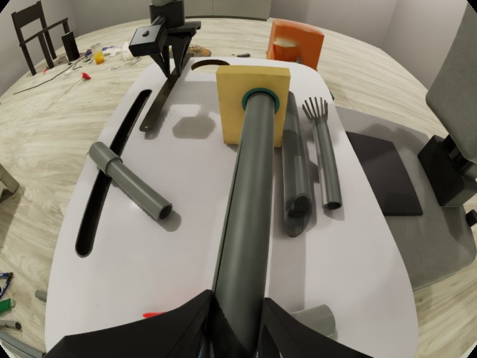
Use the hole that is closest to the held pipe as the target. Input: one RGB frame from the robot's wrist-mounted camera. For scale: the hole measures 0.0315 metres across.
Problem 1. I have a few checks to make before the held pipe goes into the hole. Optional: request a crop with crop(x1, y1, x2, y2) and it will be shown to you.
crop(200, 80, 310, 190)
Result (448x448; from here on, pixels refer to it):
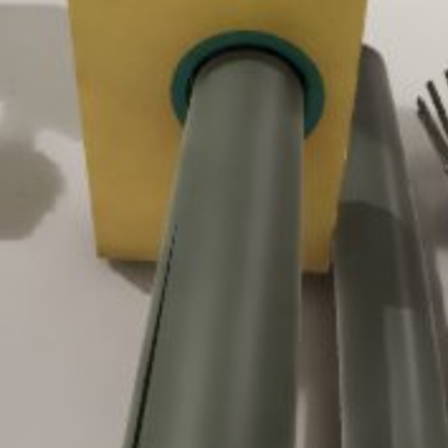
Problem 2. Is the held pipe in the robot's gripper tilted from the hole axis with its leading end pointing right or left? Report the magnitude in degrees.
Right, 1°
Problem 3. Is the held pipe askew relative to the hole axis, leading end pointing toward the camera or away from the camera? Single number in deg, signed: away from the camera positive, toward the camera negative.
+1
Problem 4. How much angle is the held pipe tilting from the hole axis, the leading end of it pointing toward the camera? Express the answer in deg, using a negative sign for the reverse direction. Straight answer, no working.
-1
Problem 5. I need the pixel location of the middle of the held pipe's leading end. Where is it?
[247, 96]
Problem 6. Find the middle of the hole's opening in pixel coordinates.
[247, 97]
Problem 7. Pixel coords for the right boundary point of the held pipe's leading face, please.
[302, 102]
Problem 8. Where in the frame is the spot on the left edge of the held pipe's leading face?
[192, 92]
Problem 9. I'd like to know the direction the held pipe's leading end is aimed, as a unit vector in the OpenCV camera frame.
[0.13, -0.79, 0.59]
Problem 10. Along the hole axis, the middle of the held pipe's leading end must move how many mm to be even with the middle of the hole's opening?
2.3 mm
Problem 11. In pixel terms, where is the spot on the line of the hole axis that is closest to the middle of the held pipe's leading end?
[247, 102]
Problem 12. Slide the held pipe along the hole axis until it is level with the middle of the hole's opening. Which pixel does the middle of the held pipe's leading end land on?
[247, 92]
